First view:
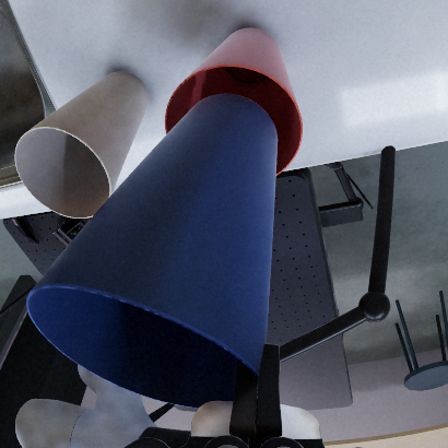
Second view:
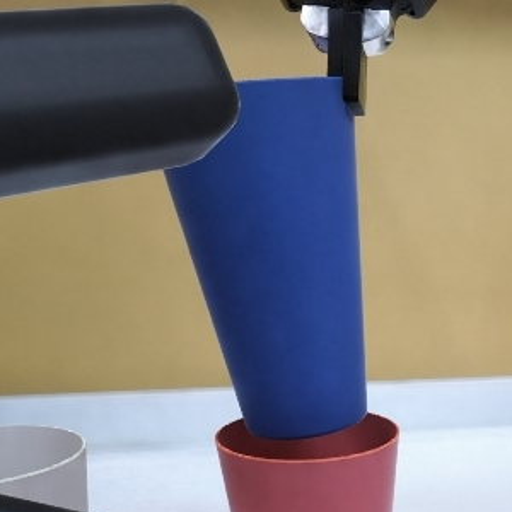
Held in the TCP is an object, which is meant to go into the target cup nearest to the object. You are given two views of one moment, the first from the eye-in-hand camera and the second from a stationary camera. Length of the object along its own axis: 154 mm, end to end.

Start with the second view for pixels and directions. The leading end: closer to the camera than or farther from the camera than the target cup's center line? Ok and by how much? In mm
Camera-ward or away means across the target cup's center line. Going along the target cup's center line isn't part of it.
Farther, 0.5 mm
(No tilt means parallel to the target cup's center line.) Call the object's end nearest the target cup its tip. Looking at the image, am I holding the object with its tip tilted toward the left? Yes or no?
No
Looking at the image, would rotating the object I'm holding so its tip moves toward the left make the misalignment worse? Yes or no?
No
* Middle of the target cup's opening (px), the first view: [232, 130]
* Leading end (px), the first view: [231, 134]
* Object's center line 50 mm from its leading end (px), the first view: [210, 183]
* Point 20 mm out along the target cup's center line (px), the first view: [228, 146]
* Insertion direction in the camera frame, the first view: [0.07, -0.56, 0.83]
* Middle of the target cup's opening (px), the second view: [309, 432]
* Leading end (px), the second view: [308, 421]
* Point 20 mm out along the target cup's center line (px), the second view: [306, 394]
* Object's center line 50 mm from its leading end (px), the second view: [290, 323]
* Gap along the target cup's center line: 5.8 mm
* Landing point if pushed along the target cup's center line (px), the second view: [309, 432]
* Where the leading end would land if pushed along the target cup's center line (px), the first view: [232, 130]
